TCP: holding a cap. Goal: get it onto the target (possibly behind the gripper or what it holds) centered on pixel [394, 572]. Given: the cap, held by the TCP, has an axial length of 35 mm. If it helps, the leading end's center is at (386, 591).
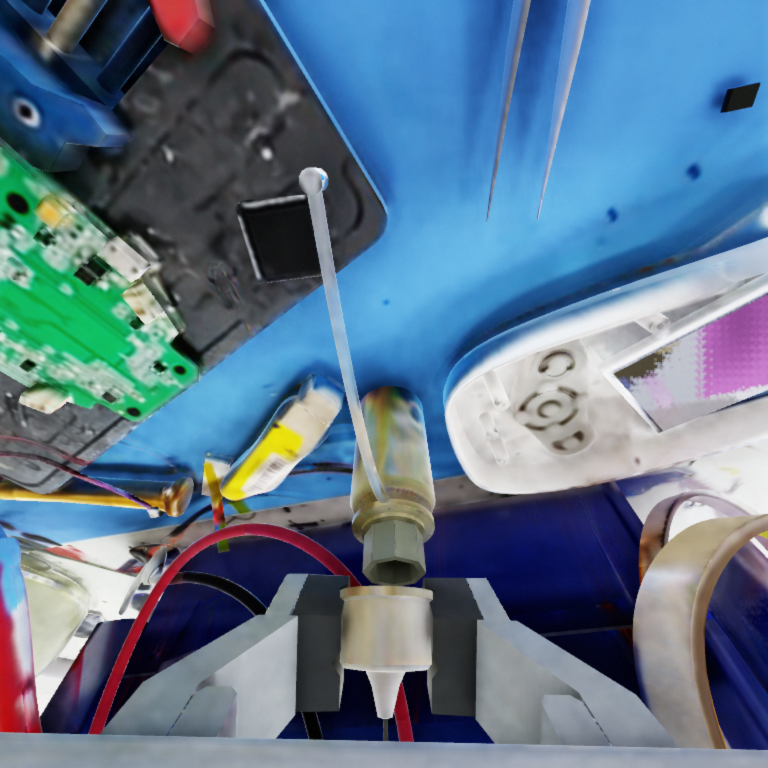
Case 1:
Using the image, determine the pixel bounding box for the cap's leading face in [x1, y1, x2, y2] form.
[340, 585, 432, 596]
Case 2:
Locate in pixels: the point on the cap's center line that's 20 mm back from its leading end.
(385, 723)
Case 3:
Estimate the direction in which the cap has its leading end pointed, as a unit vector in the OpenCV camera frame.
[0.02, -0.79, 0.61]
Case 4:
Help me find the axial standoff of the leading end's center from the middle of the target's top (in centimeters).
0.30 cm
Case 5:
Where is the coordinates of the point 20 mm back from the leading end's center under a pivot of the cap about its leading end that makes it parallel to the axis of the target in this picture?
(386, 722)
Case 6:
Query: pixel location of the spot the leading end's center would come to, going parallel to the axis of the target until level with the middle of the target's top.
(386, 577)
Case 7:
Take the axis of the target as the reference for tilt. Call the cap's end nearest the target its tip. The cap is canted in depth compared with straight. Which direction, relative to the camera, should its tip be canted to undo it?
Away from the camera
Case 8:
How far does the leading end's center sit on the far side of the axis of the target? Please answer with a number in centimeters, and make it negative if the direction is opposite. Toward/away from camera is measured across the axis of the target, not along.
0.20
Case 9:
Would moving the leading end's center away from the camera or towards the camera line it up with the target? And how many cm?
towards, 0.20 cm
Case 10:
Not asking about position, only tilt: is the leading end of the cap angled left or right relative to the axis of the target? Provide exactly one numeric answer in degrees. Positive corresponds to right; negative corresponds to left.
1
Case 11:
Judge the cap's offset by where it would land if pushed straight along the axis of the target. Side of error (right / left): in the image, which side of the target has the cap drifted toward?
Left
